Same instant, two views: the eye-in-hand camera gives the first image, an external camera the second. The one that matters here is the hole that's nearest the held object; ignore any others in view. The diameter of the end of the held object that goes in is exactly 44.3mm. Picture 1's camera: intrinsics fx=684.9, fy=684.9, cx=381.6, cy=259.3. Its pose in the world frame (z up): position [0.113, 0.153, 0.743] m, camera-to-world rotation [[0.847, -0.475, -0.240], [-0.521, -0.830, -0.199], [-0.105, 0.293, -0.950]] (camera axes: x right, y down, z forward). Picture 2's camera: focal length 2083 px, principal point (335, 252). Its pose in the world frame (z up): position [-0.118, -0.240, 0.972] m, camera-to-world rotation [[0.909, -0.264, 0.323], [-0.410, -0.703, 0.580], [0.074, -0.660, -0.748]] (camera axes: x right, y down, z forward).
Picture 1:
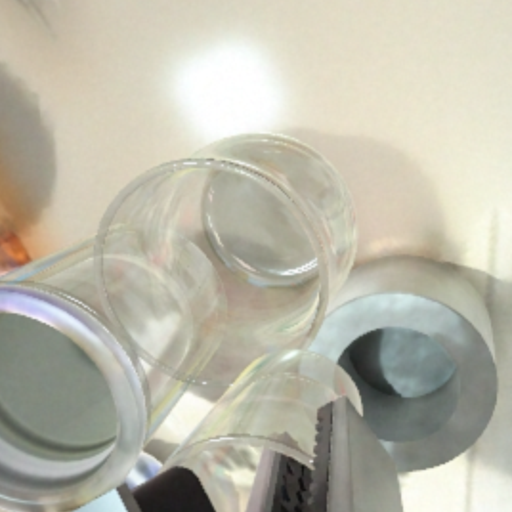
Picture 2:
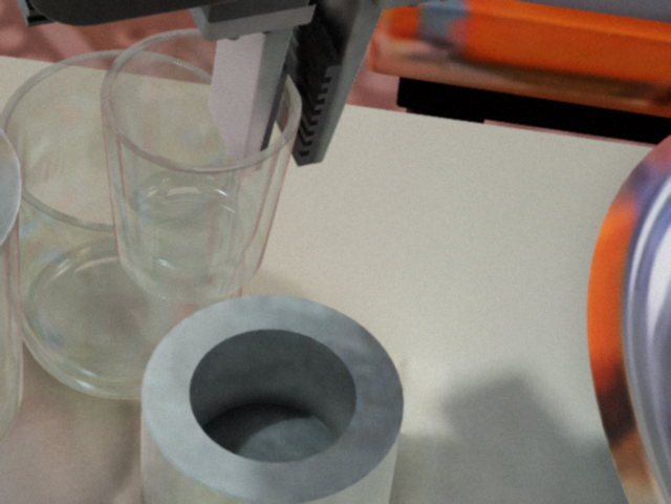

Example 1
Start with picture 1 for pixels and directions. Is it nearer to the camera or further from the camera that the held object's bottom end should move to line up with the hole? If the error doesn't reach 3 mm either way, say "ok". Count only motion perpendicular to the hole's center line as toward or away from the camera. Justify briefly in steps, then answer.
Picture 1: leading end at (298, 405), hole at (396, 386)
Picture 2: leading end at (189, 249), hole at (273, 394)
Let g be the gap along the axis, d the offset away from picture 1's camera, and s the offset to the right in picture 1
s ≈ -28.3 mm
In picture 1 it looks 10.9 mm out along the axis: 0.47 g + 0.88 d + 0.11 s = 10.9
In picture 2 it looks 35.6 mm out along the axis: 0.61 g - 0.74 d - 0.28 s = 35.6
Solving: g = 39.3 mm, d = -5.0 mm
Final answer: Further
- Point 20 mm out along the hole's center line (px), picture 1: (391, 415)
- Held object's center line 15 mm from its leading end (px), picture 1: (288, 432)
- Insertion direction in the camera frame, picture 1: [0.10, -0.29, 0.95]
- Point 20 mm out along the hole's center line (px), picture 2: (277, 347)
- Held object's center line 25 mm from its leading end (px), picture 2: (194, 184)
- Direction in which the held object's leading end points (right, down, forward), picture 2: [-0.10, 0.65, 0.75]
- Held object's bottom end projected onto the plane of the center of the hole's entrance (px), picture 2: (186, 344)
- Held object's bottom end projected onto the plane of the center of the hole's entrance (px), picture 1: (323, 350)
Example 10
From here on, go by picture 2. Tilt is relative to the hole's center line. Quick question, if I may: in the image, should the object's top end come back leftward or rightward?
It should come back 2° leftward.
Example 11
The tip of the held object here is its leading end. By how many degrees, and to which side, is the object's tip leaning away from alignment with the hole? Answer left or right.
2 degrees, left
